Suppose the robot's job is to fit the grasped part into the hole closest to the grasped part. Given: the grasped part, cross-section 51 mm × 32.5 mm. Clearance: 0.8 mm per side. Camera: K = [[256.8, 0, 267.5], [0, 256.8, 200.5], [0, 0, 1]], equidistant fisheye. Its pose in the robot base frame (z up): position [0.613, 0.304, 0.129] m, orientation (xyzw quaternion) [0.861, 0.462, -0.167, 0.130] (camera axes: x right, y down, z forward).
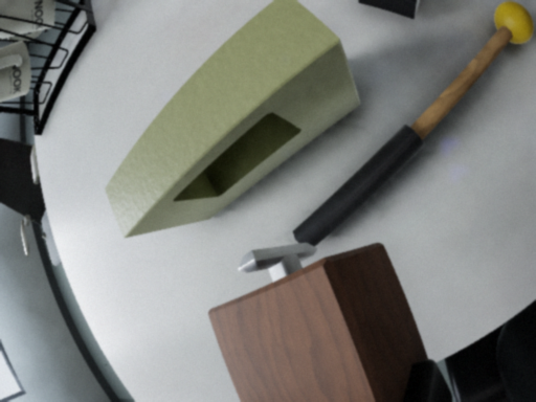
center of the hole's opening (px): [238, 163]
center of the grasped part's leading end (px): [277, 248]
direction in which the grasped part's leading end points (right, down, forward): [-0.34, -0.86, 0.38]
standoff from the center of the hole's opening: 36.6 mm
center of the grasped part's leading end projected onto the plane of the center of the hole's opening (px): [220, 152]
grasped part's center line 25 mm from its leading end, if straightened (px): [319, 315]

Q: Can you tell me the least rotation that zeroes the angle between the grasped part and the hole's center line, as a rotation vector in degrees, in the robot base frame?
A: [0, 15, 4]

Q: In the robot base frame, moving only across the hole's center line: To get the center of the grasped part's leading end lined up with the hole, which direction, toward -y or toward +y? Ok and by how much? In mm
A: -y, 4.4 mm

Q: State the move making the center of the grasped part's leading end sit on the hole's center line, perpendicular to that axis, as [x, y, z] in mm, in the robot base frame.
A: [0.0, -4.4, -18.5]

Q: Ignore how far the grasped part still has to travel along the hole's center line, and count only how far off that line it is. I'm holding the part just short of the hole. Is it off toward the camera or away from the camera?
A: It's off toward the camera.

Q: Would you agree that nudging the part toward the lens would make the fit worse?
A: Yes

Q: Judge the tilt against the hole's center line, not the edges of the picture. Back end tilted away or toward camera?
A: toward

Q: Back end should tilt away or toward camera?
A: away

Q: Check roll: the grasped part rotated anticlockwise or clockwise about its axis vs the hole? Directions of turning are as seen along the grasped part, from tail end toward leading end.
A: anticlockwise

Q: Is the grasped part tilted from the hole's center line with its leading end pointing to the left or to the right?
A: right

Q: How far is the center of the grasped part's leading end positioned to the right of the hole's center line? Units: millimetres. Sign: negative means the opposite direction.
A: -3.8
